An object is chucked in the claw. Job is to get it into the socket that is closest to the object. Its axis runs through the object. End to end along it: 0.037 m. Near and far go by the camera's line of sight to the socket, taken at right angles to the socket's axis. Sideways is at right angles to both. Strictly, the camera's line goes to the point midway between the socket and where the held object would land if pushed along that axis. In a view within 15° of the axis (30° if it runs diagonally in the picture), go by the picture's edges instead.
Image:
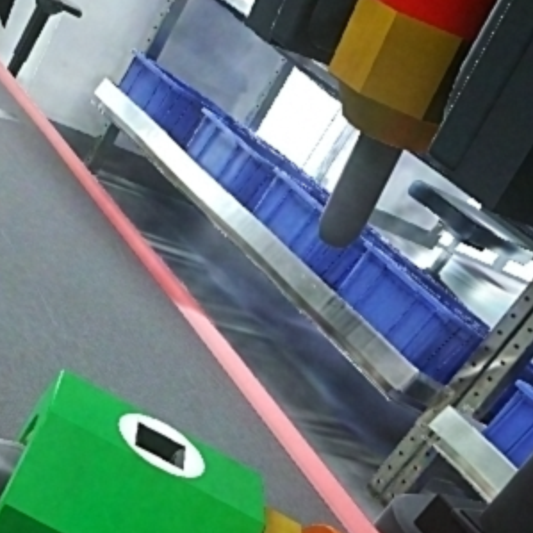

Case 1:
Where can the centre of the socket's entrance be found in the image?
(161, 444)
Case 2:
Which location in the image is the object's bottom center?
(331, 242)
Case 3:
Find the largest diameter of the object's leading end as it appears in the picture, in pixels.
40 px
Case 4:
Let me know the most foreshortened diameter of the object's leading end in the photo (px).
13 px
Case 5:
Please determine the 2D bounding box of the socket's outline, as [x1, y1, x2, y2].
[137, 422, 184, 468]
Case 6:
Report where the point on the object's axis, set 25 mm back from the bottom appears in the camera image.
(441, 19)
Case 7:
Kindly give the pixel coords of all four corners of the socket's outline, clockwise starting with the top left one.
(141, 422), (184, 445), (182, 468), (137, 444)
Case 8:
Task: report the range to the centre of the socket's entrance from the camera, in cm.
13.4 cm
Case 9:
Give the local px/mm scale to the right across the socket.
7.5
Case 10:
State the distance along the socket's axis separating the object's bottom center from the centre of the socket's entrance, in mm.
34 mm
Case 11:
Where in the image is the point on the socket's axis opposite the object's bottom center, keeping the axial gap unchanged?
(306, 224)
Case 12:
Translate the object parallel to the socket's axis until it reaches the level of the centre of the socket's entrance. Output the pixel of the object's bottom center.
(182, 463)
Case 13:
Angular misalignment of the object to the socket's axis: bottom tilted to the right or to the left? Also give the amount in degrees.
Right, 8°
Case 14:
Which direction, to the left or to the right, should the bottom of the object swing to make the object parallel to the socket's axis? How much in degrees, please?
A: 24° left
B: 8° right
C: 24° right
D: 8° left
D
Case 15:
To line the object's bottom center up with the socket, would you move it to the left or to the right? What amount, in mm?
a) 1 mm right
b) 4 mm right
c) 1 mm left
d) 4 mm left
d
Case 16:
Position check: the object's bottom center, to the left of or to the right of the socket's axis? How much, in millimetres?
Right, 4 mm
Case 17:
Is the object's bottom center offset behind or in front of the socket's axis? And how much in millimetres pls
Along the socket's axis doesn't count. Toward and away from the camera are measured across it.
In front, 1 mm
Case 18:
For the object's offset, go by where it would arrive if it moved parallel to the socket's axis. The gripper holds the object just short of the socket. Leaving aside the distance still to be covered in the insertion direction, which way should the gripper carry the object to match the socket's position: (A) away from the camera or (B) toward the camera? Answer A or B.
A
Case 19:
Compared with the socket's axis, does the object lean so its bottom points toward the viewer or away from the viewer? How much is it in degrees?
Away, 7°
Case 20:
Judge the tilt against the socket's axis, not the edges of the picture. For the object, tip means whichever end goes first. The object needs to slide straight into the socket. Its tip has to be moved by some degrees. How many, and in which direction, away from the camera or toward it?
7 degrees, toward the camera.
